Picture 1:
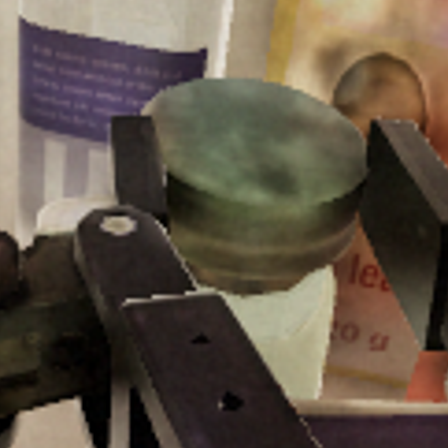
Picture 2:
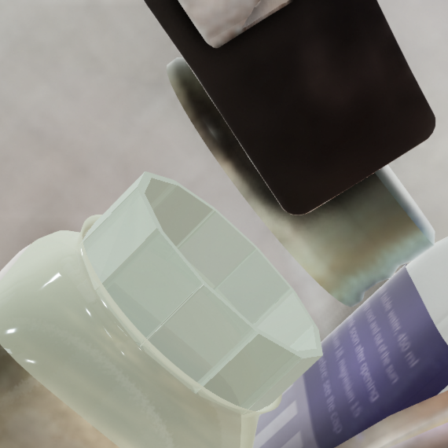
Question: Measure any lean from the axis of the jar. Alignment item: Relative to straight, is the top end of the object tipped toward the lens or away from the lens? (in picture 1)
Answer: The top end is tipped 8° away from the lens.
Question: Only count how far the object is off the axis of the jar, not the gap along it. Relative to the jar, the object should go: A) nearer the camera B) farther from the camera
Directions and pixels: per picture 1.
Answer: B
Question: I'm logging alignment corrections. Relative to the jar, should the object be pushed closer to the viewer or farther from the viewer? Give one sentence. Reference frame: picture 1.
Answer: It should be pushed farther from the viewer.
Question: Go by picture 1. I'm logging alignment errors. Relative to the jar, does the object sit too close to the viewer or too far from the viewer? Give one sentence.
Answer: It sits too close to the viewer.
